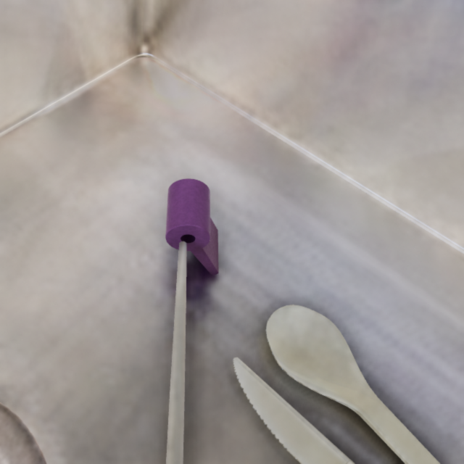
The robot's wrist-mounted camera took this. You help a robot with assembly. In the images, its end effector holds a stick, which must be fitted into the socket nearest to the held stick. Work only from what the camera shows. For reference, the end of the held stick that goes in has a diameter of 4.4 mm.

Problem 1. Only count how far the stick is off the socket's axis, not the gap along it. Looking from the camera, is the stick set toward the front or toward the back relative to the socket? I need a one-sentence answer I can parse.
It is set toward the back.
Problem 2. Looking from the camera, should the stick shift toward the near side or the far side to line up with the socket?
Near side
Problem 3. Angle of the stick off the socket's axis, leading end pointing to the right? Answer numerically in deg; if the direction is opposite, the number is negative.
0
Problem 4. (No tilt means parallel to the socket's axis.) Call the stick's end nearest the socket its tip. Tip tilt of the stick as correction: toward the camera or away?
As correction, the tip should be tilted 5° toward the camera.
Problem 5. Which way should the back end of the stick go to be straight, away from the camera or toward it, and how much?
Away from the camera, 5 degrees.
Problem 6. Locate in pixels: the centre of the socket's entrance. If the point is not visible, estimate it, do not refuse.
(187, 238)
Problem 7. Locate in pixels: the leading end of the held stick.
(182, 242)
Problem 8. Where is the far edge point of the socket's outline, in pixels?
(187, 243)
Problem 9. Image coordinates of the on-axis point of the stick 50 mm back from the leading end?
(179, 335)
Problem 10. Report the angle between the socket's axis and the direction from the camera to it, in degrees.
55°
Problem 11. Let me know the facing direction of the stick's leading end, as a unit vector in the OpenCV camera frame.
[-0.03, -0.75, 0.66]
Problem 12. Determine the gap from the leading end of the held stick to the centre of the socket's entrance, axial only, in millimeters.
1.1 mm
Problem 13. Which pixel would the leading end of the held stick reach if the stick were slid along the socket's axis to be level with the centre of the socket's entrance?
(183, 240)
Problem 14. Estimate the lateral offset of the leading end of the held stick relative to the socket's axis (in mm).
3.0 mm
